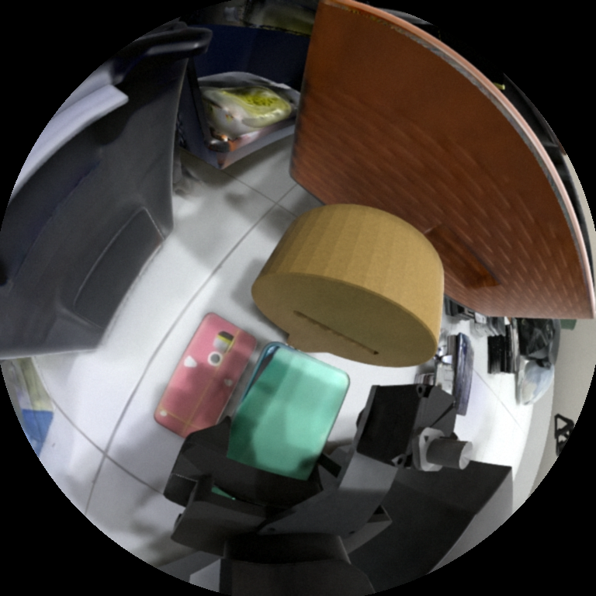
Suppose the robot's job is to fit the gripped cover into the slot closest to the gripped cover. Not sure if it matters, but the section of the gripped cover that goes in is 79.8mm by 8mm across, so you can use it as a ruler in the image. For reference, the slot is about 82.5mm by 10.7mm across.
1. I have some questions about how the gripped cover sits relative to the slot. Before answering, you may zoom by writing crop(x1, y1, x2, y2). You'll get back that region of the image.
crop(190, 250, 420, 480)
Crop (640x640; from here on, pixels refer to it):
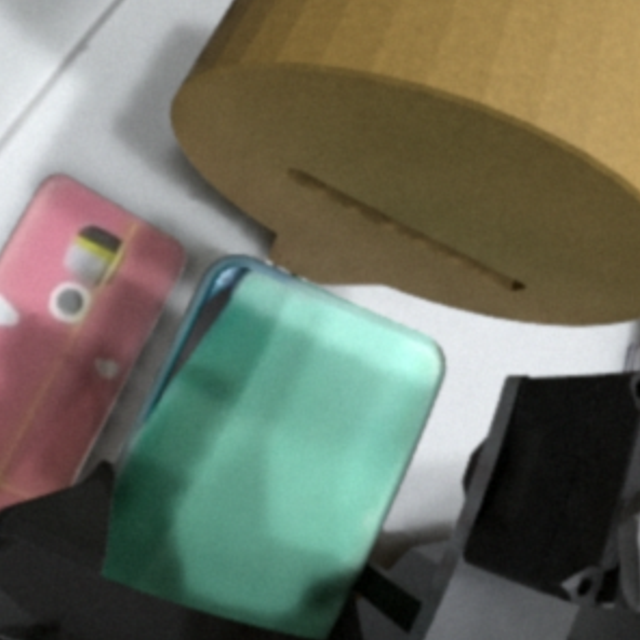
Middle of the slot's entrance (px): [413, 235]
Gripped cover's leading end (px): [342, 298]
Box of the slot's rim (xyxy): [283, 169, 526, 290]
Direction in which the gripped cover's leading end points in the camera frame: [0.39, -0.84, 0.38]
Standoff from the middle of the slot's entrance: 22.9 mm
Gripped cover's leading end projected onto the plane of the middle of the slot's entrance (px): [370, 230]
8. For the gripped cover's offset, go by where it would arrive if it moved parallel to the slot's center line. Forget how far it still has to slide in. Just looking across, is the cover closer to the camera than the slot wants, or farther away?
farther away
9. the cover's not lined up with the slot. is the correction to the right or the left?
to the right
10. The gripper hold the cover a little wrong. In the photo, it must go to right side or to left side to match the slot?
Right side
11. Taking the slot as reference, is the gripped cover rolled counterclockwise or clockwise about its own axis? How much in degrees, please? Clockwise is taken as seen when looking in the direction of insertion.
Counterclockwise, 1.4°
